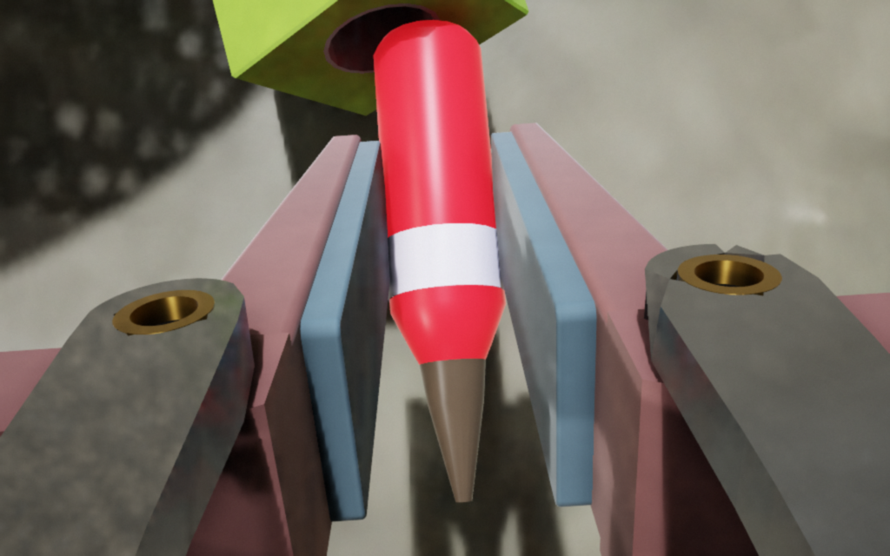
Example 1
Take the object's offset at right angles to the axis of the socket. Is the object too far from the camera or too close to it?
Too far from the camera, by 0.7 mm.
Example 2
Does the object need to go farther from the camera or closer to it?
Closer to the camera, by 0.7 mm.
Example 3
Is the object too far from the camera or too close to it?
Too far from the camera, by 0.7 mm.
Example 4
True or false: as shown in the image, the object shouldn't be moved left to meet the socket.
False
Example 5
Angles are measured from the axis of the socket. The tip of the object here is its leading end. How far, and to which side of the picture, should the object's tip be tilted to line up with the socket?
11.5° to the left
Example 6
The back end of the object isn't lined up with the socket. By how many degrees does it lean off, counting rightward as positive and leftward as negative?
-11.5°
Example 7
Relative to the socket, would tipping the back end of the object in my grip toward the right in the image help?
Yes
